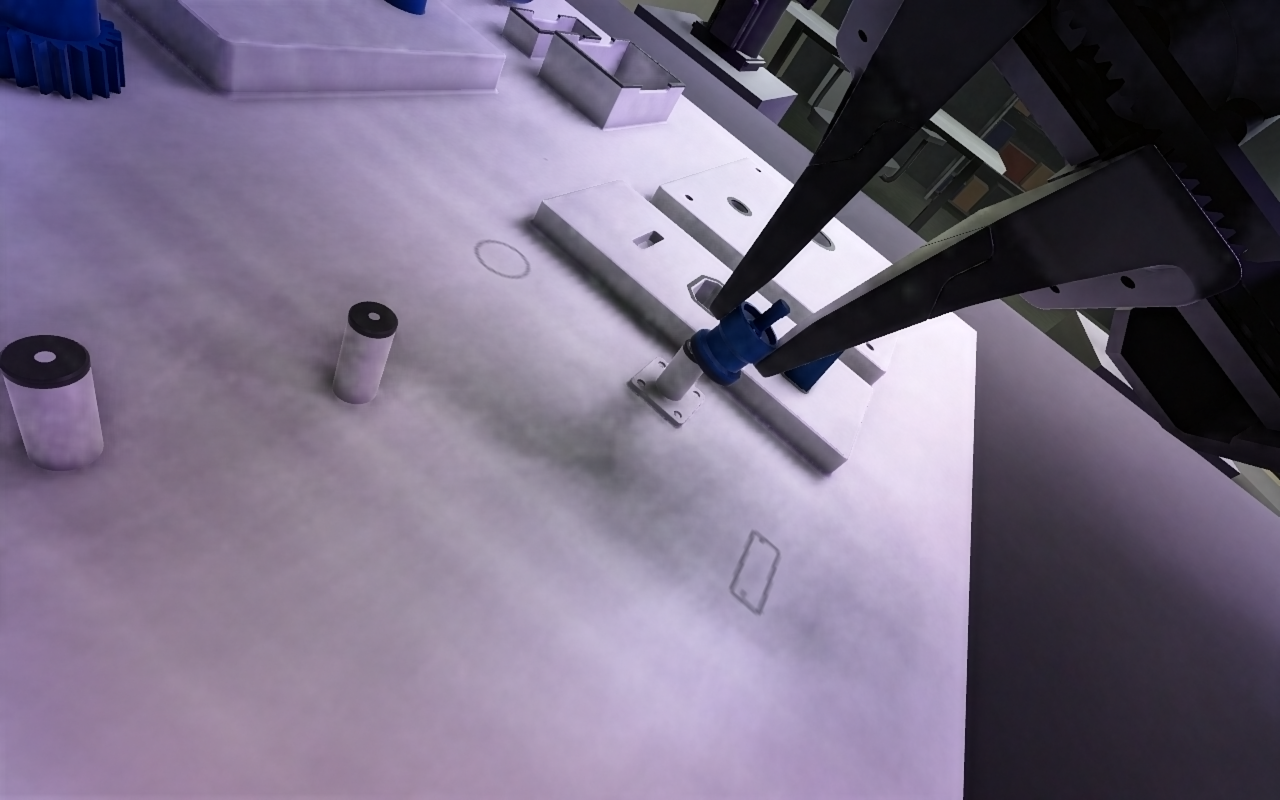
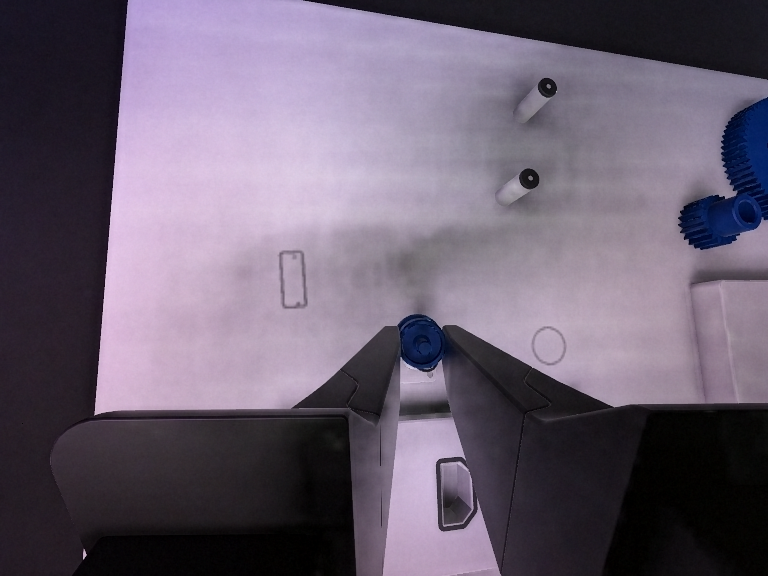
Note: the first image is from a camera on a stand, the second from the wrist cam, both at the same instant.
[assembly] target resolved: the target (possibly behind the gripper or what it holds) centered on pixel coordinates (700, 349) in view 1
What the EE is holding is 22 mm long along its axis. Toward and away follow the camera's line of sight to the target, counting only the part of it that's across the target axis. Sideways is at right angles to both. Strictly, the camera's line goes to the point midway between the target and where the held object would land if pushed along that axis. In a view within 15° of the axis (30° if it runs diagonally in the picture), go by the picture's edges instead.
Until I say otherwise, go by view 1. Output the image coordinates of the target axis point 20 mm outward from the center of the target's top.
(747, 290)
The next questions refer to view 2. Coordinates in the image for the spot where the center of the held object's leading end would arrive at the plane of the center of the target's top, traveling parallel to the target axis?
(413, 337)
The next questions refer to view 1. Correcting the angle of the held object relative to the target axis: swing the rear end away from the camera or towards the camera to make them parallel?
Towards
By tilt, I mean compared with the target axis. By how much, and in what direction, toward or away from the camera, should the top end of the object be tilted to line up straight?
7° toward the camera
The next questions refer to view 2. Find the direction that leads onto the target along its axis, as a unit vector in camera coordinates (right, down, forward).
[-0.22, 0.14, 0.97]
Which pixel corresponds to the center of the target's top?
(426, 359)
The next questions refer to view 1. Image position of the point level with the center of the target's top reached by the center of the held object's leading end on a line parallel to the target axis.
(702, 371)
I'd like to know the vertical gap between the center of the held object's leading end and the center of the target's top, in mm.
3.7 mm
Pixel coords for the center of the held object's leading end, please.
(710, 361)
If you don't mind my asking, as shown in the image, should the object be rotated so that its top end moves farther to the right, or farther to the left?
Its top end should move 13° farther to the left.
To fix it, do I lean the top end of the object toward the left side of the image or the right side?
Left side
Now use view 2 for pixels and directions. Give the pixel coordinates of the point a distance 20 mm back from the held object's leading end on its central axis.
(424, 347)
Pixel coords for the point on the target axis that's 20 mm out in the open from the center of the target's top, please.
(450, 362)
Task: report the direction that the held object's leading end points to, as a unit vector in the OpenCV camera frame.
[0.00, 0.00, 1.00]
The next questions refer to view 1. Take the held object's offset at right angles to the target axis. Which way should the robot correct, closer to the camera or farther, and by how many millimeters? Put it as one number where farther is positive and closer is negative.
+7.3 mm
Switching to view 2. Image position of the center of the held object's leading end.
(417, 337)
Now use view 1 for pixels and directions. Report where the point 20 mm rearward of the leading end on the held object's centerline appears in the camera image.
(778, 310)
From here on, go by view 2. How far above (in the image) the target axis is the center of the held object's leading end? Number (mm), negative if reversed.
6.7
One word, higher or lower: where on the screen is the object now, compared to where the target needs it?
higher
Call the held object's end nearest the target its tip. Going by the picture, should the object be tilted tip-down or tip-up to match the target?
tip-down
